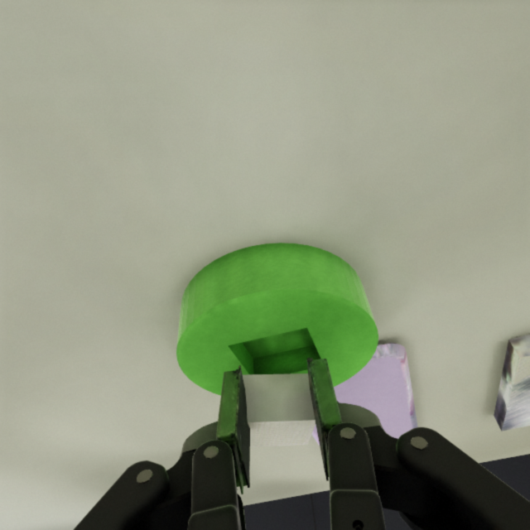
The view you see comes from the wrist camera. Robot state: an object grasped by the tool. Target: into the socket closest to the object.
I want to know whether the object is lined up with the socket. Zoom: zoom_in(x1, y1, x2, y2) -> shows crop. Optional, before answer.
zoom_in(170, 270, 370, 470)
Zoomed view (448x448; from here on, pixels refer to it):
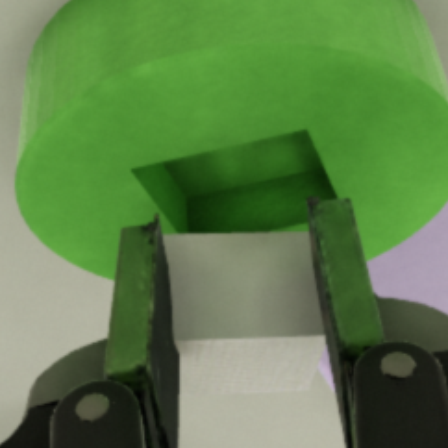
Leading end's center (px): (231, 265)
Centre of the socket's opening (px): (243, 193)
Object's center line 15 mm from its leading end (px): (238, 339)
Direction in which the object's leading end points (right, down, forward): [-0.07, -0.72, 0.68]
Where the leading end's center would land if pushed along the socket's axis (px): (227, 230)

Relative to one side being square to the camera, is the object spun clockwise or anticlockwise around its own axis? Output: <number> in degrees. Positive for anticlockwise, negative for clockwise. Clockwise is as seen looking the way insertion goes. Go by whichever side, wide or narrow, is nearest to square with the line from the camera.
-9

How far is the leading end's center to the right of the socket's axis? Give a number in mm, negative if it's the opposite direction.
-3.9

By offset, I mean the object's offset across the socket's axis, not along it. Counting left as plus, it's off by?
3.9 mm

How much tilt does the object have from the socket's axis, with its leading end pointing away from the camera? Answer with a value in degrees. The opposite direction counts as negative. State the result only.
-1

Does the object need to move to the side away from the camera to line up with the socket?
No

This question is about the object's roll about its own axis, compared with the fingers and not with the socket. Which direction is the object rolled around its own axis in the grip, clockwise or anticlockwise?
Clockwise

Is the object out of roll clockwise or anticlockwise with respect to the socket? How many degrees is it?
22° clockwise
